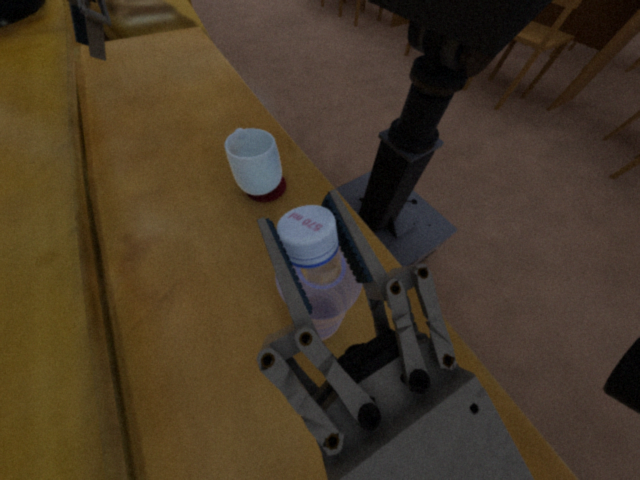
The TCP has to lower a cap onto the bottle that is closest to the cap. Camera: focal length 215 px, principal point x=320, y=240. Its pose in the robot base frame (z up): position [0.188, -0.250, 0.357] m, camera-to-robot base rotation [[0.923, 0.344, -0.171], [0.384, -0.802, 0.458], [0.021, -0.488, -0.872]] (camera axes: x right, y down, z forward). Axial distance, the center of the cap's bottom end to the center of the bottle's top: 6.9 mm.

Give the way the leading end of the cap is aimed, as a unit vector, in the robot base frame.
[0.26, -0.20, -0.94]

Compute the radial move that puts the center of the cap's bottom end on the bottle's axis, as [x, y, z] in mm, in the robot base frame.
[6.0, -0.2, 0.0]

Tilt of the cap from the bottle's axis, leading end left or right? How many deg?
right, 9°

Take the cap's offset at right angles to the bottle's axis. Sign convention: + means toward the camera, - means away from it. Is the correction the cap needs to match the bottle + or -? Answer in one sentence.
The correction is +.

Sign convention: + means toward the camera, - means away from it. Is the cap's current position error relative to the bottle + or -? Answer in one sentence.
The error is -.

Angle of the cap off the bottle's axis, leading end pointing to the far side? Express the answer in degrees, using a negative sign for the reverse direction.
-17

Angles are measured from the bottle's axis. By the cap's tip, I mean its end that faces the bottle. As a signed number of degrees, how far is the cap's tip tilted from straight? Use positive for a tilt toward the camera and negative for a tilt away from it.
+17°

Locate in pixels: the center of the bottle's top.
x=320, y=255

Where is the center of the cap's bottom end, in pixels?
x=311, y=247

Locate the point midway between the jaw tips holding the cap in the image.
x=297, y=212

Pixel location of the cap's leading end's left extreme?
x=284, y=250

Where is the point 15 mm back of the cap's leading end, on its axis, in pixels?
x=307, y=229

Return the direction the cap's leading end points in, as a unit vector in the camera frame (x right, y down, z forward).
[0.15, 0.71, 0.69]

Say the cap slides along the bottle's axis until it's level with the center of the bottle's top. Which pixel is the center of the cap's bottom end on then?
x=311, y=252

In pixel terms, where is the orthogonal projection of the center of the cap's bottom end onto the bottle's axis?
x=320, y=251
